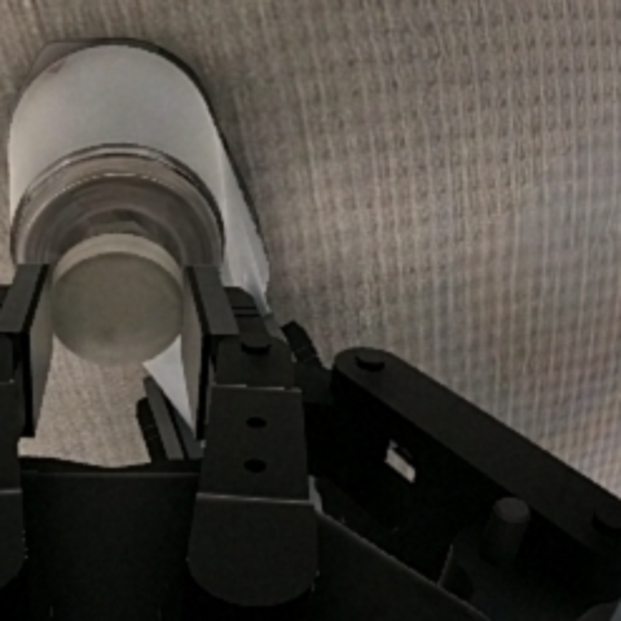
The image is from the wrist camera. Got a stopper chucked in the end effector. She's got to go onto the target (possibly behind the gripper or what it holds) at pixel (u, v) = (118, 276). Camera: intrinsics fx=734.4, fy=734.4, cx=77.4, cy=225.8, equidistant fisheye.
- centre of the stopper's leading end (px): (117, 292)
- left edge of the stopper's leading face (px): (50, 294)
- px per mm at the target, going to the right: 4.2
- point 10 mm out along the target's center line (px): (119, 296)
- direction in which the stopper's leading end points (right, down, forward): [0.05, -0.45, 0.89]
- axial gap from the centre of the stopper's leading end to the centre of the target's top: 11.6 mm
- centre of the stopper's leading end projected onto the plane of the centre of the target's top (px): (116, 269)

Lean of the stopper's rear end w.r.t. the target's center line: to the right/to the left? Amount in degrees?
left, 1°

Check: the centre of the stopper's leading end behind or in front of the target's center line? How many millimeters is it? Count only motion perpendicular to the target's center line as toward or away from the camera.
in front, 1.8 mm
